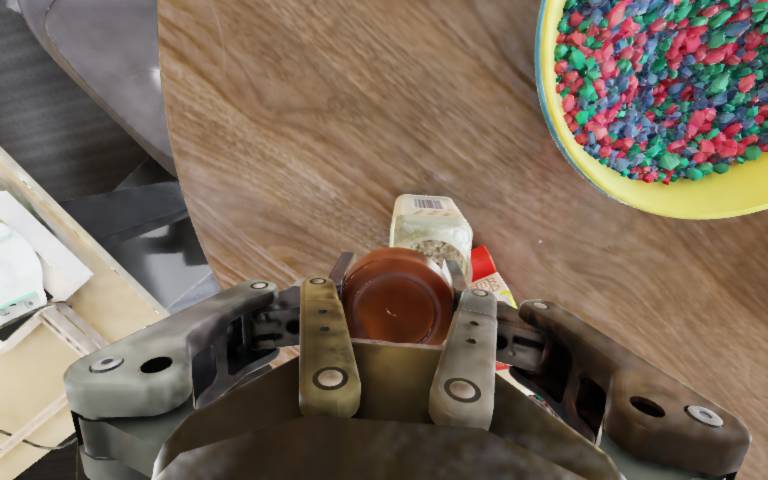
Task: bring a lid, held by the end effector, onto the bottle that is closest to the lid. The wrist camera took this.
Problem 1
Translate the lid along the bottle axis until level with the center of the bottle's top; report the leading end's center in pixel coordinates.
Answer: [397, 276]
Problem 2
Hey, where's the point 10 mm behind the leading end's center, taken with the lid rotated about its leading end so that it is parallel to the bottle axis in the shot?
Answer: [395, 310]
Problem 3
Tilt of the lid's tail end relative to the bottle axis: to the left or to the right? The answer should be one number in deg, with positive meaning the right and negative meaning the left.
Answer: 1
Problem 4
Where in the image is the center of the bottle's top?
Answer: [431, 274]
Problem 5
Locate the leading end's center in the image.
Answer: [396, 299]
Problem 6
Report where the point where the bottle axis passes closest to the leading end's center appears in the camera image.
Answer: [435, 297]
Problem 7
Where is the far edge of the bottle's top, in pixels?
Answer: [432, 311]
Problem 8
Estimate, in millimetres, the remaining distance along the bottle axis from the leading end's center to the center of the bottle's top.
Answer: 24.3 mm
